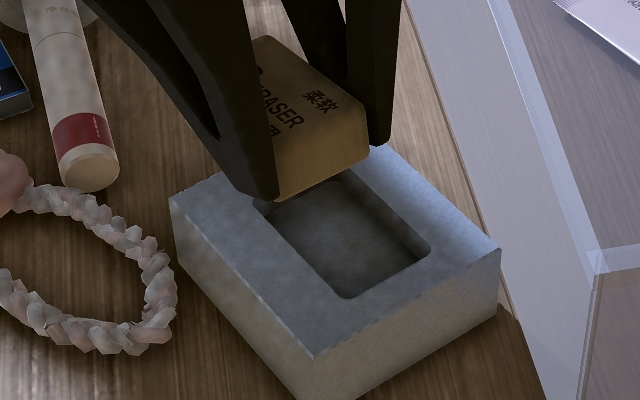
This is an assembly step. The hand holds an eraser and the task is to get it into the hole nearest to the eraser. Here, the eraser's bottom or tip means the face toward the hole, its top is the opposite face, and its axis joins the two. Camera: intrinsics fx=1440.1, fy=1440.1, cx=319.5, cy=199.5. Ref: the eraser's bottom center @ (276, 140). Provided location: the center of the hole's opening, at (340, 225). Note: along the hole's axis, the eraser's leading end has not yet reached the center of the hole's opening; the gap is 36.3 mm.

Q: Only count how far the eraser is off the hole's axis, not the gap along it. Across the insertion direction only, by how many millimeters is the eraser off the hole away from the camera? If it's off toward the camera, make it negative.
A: -7.7 mm
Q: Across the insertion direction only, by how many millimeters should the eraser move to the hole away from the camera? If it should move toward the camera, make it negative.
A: +7.7 mm
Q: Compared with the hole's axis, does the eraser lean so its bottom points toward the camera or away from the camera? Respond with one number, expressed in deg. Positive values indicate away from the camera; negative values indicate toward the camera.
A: -7
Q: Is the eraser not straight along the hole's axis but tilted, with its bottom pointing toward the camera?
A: yes
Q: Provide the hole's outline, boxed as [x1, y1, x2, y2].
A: [247, 154, 435, 302]
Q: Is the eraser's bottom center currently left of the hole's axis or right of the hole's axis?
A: left
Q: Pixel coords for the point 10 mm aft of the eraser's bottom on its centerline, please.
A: (269, 103)
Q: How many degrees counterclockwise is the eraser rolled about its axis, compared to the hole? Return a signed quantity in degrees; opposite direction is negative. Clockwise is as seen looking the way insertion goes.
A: -1
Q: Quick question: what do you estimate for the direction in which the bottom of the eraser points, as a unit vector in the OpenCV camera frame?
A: [0.11, 0.77, 0.63]
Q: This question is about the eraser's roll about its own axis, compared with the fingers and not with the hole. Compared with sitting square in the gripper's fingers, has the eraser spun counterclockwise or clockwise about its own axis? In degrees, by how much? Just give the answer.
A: 1° clockwise
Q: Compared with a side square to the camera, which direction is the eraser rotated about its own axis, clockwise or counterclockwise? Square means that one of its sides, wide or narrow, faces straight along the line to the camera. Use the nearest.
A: counterclockwise
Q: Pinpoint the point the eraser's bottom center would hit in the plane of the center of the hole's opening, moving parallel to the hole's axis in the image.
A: (284, 252)
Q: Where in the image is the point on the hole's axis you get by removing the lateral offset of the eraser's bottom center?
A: (336, 112)
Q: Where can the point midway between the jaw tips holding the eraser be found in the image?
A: (315, 168)
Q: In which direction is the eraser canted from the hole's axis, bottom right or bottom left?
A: right
